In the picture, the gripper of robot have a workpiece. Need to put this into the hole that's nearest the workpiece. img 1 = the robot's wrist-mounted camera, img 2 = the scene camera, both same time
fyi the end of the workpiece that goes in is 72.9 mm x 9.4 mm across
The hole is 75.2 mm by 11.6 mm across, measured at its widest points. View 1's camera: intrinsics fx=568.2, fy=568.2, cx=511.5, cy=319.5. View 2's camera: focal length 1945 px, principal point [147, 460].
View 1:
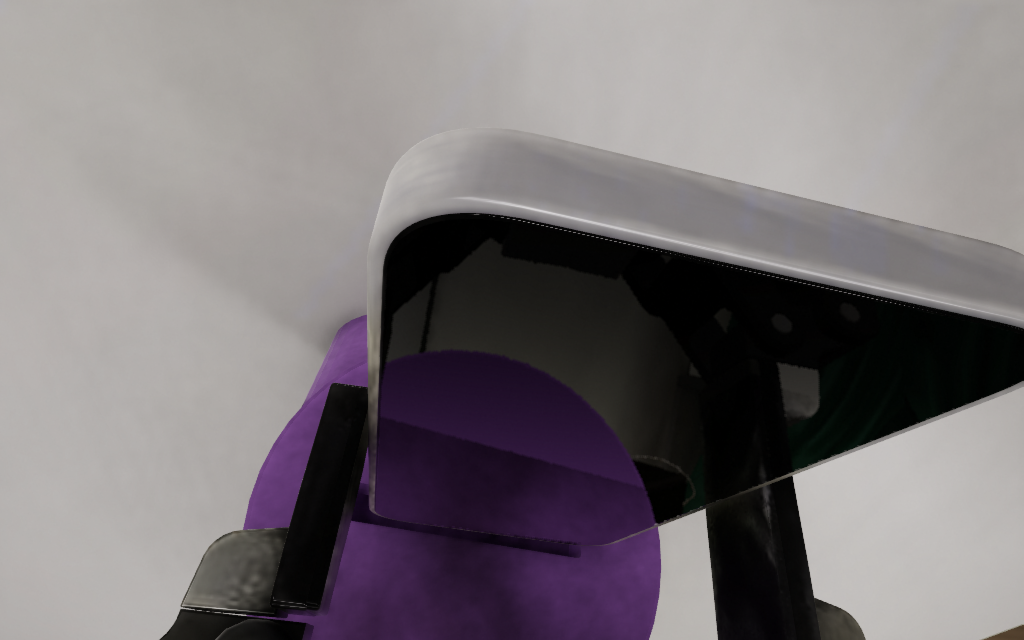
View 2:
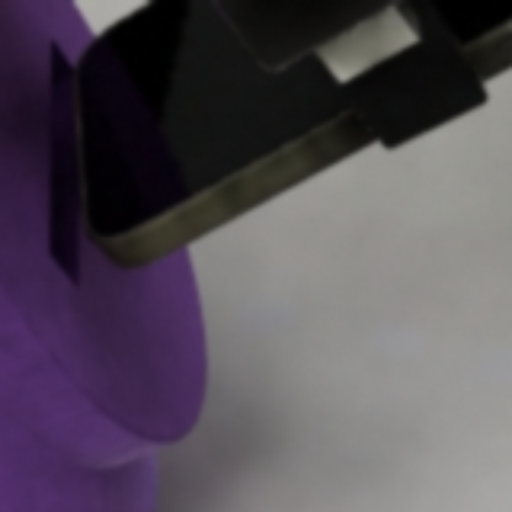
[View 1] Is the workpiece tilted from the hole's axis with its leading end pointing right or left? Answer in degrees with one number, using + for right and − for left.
2.3

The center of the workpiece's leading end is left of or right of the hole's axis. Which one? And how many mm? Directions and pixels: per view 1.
Right, 5.3 mm

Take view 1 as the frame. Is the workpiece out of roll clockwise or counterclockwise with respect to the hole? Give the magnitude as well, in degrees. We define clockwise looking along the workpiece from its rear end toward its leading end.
Counterclockwise, 1.2°

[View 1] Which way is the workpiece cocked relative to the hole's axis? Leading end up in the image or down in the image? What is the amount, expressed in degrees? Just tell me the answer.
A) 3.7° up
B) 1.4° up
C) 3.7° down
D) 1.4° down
A

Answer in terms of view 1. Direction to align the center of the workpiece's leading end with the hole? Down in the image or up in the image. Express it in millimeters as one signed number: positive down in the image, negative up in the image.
-0.2

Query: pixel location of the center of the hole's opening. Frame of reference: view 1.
[469, 520]

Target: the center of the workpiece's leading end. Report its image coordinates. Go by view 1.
[489, 518]

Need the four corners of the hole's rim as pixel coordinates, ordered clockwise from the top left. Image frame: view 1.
[355, 481], [581, 521], [580, 558], [345, 519]

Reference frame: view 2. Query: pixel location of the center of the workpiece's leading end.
[87, 163]

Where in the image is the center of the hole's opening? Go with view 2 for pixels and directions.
[64, 157]

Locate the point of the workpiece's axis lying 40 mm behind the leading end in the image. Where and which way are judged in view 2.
[246, 71]

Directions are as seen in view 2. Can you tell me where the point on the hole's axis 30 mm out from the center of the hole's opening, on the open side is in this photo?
[185, 99]

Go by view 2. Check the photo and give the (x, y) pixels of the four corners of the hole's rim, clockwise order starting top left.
[51, 37], [77, 73], [78, 290], [49, 253]

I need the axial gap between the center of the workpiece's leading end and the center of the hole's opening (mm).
5.6 mm

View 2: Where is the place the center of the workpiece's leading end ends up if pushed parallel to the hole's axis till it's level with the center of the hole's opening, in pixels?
[65, 173]

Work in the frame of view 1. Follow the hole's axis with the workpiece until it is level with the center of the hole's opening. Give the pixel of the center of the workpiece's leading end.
[485, 522]

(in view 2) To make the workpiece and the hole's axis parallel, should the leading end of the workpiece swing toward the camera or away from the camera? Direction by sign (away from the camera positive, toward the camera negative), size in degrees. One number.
-0.6

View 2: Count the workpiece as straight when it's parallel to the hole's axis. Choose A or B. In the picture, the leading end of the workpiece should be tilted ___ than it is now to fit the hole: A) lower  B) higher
B

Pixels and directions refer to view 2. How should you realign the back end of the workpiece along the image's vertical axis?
Tilt it down
